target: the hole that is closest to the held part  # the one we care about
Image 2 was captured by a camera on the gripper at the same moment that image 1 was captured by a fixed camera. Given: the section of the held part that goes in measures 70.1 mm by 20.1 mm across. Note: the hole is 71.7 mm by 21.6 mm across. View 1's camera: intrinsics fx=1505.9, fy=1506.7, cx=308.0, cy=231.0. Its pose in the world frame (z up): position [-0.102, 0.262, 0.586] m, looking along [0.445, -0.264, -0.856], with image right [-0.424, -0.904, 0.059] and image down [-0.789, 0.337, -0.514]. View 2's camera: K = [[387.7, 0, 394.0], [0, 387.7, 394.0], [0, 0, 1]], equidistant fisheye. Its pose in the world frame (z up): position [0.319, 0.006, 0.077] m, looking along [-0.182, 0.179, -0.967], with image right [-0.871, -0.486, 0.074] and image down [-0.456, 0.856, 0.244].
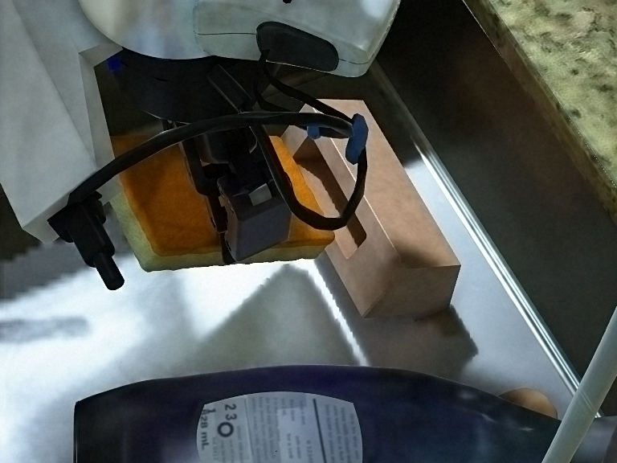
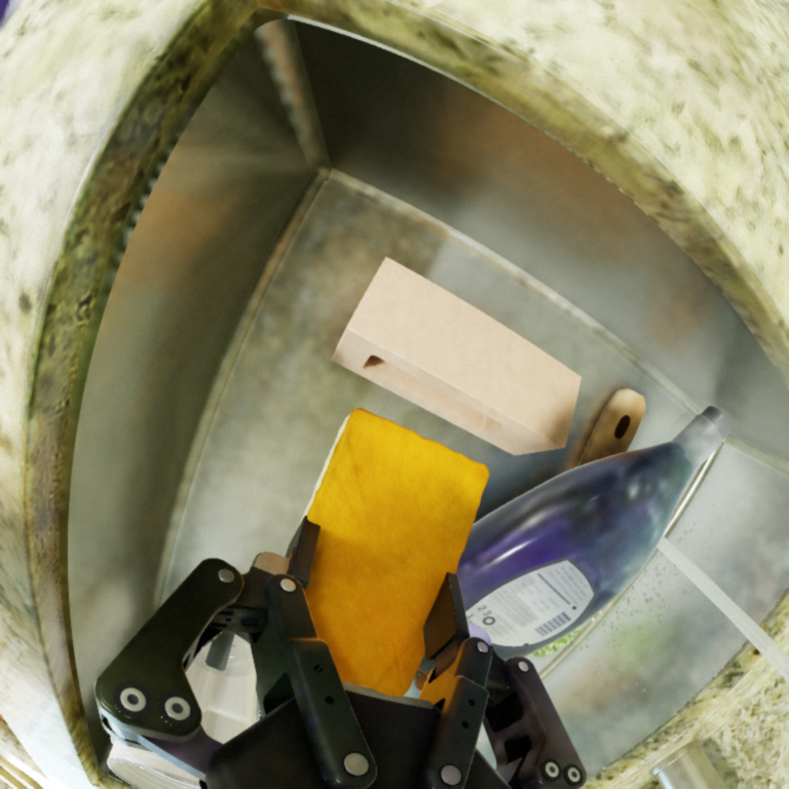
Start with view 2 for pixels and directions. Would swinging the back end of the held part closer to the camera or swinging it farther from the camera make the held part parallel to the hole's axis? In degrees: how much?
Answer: 0.8° farther

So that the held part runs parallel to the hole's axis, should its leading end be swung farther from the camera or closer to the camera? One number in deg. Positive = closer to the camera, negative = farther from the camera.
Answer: 0.8

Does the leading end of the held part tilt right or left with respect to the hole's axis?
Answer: left

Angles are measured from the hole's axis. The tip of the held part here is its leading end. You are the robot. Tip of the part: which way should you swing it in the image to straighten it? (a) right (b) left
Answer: a

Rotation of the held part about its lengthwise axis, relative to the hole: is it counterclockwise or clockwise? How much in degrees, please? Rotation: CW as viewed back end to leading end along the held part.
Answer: 1.8° clockwise

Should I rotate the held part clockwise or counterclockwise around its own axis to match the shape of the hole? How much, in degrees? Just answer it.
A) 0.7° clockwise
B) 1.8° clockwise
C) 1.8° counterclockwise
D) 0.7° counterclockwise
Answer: C

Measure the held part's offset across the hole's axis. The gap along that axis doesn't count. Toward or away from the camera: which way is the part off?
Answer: Toward the camera

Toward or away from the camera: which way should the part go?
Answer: Away from the camera

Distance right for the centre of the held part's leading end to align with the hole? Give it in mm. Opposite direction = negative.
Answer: -2.5

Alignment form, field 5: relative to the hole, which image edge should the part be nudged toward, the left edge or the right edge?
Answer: Left edge
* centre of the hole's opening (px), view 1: [328, 196]
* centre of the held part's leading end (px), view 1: [301, 196]
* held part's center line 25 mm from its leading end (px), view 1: [265, 197]
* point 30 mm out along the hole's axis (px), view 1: [285, 197]
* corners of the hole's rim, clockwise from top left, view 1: [309, 133], [368, 235], [347, 261], [290, 158]
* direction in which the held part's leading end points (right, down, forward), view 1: [0.73, -0.04, 0.68]
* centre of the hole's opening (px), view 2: [433, 396]
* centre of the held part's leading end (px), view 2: [421, 439]
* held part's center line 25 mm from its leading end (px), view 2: [401, 491]
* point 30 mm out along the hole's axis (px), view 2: [409, 454]
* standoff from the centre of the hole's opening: 22.1 mm
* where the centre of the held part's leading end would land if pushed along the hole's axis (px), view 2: [438, 397]
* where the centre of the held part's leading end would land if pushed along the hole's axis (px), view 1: [332, 195]
